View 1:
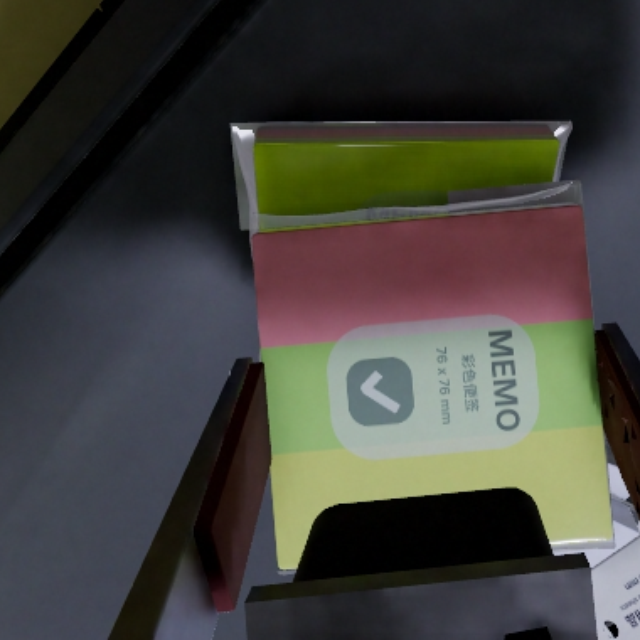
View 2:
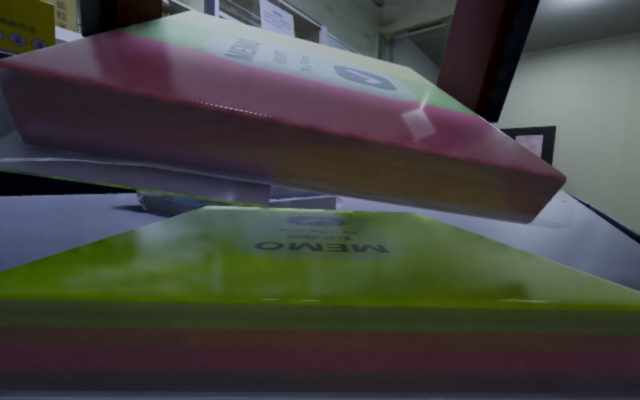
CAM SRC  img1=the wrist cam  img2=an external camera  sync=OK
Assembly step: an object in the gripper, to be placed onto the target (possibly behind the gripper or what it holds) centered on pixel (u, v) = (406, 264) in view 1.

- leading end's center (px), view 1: (434, 375)
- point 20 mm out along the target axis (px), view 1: (415, 315)
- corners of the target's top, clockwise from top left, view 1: (248, 142), (565, 138), (523, 355), (267, 375)
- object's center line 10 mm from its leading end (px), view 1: (434, 389)
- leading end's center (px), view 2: (305, 106)
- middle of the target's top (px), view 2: (318, 228)
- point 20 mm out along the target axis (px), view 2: (321, 141)
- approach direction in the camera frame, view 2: [-0.04, 1.00, 0.09]
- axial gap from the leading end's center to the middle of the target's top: 30 mm
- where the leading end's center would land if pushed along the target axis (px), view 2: (301, 221)
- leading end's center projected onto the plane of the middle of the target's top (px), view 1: (418, 292)
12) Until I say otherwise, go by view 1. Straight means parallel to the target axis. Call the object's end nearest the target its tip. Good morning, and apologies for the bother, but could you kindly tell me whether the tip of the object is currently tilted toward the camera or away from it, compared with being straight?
Away
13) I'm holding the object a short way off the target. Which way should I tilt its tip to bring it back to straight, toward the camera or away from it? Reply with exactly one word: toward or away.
toward
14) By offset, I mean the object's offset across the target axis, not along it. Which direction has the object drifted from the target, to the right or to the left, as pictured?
It has drifted to the right.
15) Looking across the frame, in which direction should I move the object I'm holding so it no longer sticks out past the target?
To the left.
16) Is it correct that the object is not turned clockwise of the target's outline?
Yes
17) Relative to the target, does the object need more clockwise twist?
Yes.
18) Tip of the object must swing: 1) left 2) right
1
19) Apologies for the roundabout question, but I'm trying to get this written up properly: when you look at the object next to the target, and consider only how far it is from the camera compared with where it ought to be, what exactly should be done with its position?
Move it closer to the camera
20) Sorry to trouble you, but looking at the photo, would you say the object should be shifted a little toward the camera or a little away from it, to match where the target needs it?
toward
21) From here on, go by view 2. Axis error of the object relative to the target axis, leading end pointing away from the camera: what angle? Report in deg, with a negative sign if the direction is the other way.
30
